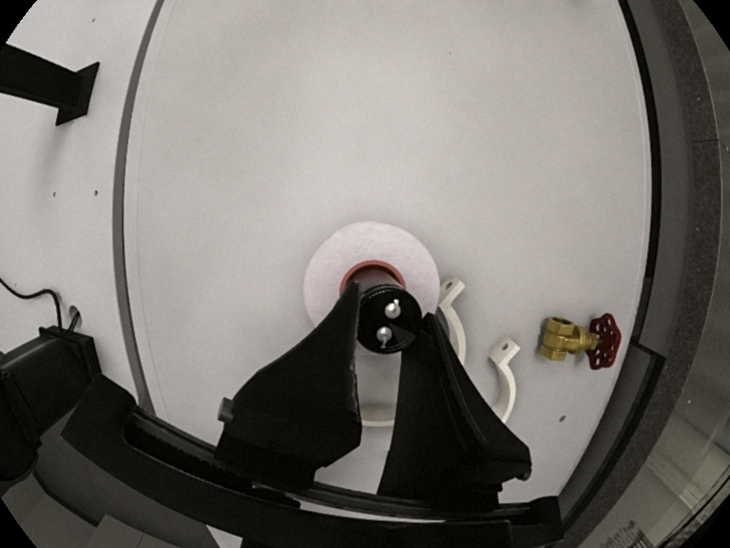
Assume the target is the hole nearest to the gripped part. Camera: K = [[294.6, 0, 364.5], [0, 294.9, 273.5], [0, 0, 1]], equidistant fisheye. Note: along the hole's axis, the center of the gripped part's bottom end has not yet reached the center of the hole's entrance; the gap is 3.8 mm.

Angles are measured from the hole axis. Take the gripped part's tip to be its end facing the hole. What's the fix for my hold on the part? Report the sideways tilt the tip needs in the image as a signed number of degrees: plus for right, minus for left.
3.8°
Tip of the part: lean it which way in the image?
Right
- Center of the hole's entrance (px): (373, 293)
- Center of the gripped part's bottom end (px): (372, 295)
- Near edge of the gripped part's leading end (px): (365, 270)
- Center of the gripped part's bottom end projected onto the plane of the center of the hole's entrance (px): (372, 293)
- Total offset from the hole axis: 0.5 mm
